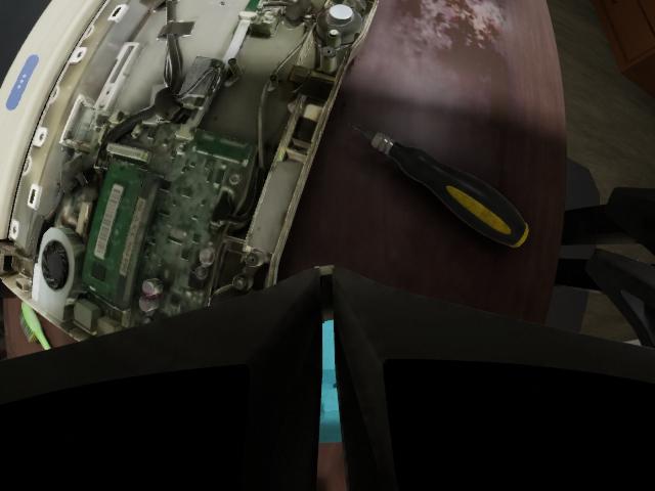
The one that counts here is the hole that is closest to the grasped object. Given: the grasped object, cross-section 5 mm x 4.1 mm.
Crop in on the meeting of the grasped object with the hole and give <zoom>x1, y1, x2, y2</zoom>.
<zoom>250, 220, 440, 410</zoom>
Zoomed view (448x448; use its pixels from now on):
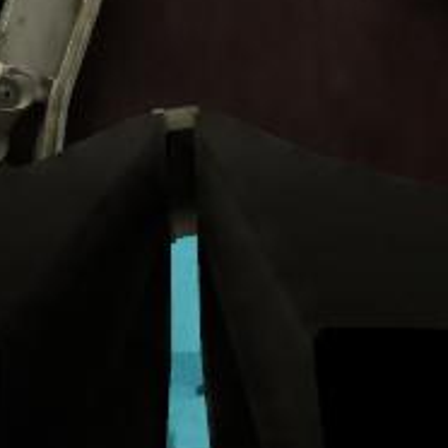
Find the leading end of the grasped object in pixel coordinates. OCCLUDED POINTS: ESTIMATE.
(183,229)
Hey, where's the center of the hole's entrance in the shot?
(191,374)
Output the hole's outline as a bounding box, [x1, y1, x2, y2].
[159, 350, 225, 400]
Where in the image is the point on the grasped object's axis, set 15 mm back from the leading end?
(179,137)
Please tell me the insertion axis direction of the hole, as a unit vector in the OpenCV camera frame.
[0.04, 0.85, 0.53]
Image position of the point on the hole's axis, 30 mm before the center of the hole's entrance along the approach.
(183,244)
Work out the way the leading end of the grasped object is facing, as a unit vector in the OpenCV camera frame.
[0.02, 0.83, 0.56]
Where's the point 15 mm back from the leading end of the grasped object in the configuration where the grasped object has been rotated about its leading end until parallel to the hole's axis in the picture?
(177,133)
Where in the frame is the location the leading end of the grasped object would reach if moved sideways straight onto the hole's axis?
(183,238)
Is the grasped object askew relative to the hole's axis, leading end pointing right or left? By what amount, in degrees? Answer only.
left, 1 deg
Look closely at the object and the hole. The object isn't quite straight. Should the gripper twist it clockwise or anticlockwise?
clockwise
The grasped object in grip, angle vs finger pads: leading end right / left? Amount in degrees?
0 deg
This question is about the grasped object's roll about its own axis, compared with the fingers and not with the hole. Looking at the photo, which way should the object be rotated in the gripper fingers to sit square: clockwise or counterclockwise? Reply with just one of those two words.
clockwise
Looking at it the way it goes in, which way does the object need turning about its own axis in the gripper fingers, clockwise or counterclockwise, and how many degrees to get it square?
12° clockwise
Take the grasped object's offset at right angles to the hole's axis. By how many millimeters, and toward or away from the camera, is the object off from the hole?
2 mm away from the camera.
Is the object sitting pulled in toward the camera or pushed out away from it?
Pushed out away from the camera, 2 mm.
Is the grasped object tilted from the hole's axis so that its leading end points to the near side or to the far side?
far side
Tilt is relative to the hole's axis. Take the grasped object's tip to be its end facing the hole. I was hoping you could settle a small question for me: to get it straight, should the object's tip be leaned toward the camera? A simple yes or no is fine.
Yes
